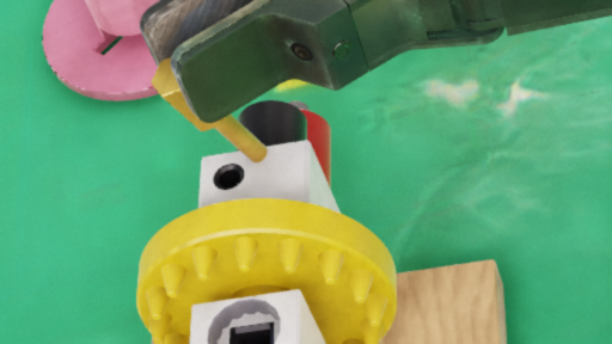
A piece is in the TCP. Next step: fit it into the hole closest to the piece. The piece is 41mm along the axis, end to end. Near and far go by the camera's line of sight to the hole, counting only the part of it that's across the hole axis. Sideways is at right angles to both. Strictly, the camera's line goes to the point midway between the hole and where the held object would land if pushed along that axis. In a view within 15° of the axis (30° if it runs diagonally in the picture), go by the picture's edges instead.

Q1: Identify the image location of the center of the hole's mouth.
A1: (228, 176)
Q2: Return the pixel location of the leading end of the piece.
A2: (259, 155)
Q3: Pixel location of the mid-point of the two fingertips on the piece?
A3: (169, 73)
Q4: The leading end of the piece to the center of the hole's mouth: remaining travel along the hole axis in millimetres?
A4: 1.0 mm
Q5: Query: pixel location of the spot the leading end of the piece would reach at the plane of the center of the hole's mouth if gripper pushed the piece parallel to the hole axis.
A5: (261, 157)
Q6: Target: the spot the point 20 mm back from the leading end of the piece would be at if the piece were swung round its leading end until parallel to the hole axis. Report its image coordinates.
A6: (235, 103)
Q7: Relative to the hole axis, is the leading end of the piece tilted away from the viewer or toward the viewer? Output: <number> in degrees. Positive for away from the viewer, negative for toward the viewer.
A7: 3.2
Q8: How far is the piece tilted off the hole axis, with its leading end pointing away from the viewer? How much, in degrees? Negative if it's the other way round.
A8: 3.2
